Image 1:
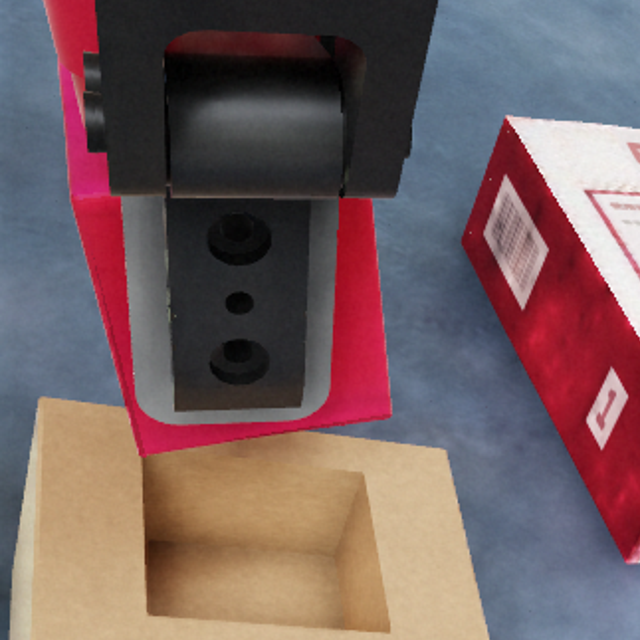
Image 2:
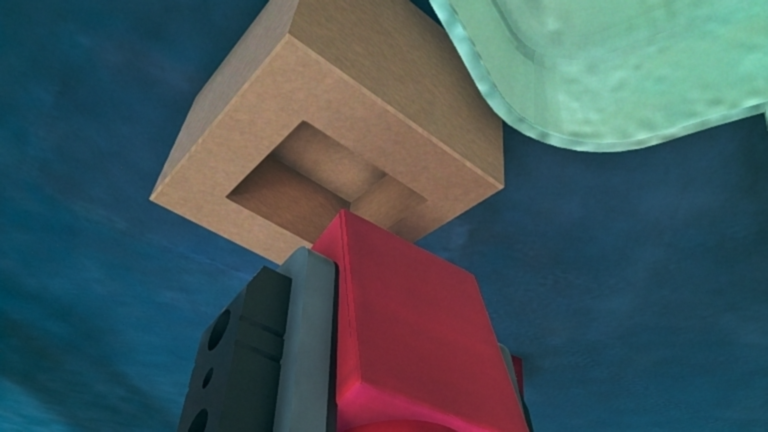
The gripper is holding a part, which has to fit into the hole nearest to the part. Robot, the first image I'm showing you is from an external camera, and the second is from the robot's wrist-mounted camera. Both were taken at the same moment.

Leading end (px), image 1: (252, 360)
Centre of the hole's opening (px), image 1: (264, 538)
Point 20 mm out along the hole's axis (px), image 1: (296, 432)
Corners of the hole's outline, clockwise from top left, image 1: (141, 445), (364, 472), (392, 633), (146, 615)
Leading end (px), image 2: (364, 297)
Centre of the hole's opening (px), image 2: (324, 198)
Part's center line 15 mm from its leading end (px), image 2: (371, 356)
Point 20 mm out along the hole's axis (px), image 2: (307, 274)
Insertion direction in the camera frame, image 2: [0.10, -0.77, 0.63]
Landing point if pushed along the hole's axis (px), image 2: (376, 209)
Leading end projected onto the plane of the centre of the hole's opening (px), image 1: (220, 482)

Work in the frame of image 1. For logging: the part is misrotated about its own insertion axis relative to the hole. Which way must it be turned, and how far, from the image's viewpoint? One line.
clockwise 3 degrees

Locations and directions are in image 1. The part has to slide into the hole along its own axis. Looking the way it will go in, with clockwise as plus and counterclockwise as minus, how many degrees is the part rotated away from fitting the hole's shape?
-3°

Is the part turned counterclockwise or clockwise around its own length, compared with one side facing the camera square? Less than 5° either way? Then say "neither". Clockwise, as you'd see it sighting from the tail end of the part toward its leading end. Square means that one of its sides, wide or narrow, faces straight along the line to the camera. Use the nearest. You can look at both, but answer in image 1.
neither

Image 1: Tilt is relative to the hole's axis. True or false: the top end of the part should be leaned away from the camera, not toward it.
True

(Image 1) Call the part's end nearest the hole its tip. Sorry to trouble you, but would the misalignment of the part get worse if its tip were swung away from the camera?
Yes

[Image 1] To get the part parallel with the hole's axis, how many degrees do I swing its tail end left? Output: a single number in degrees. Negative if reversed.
-19

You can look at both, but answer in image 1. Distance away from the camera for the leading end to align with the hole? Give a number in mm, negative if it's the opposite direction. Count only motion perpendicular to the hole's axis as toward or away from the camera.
-8.7

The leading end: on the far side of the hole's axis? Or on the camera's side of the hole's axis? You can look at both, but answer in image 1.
Far side

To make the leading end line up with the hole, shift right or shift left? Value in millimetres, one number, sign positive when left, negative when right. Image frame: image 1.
-7.9

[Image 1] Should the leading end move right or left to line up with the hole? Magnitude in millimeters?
7.9 mm right
